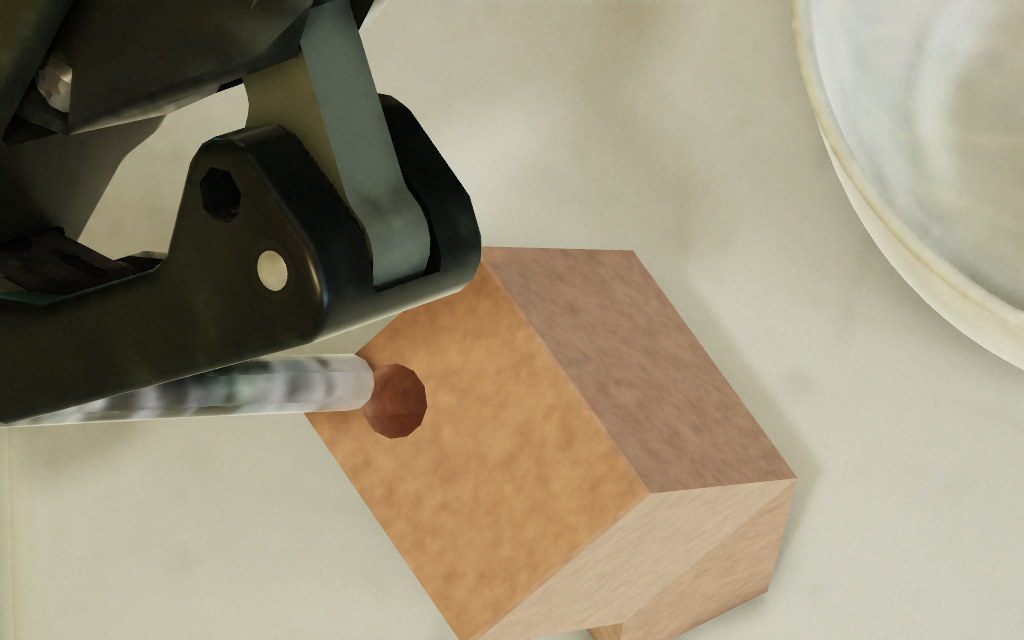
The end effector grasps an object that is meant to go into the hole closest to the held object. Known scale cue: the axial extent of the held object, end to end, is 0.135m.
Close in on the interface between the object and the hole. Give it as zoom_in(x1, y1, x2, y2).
zoom_in(280, 250, 530, 500)
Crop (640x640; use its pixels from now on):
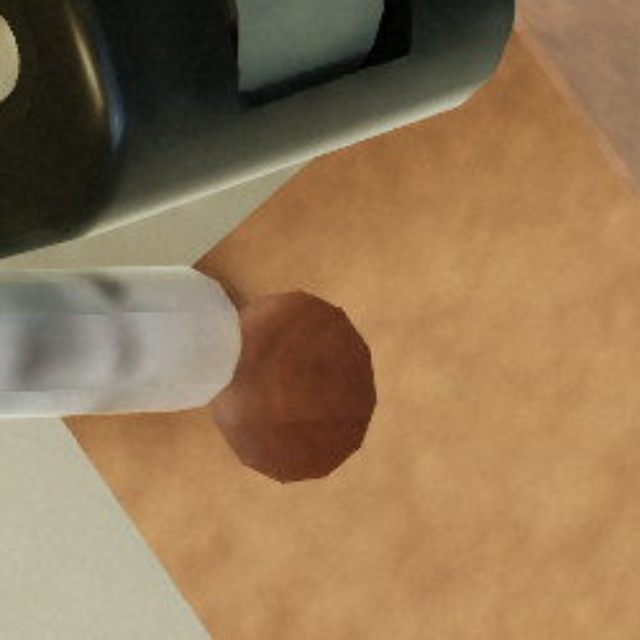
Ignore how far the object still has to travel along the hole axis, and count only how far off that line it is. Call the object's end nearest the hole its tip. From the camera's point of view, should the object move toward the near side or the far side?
Toward the near side.
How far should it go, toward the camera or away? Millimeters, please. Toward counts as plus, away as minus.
+4 mm
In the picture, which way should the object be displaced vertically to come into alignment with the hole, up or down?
Down
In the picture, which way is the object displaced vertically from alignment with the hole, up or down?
Up
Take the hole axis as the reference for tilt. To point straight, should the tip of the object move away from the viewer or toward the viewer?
away
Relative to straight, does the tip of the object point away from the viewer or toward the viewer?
toward
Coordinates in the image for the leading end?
(192, 337)
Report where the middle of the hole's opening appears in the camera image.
(292, 386)
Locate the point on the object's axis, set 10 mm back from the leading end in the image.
(91, 342)
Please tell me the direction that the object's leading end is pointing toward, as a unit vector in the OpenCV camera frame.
[0.54, -0.01, 0.84]
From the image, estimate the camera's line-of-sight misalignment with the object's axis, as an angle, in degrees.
35 deg
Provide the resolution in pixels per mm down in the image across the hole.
17.4
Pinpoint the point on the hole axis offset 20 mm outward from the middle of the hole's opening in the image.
(124, 394)
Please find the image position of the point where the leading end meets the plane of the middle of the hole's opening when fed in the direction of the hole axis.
(222, 336)
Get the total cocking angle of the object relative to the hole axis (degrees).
7 deg
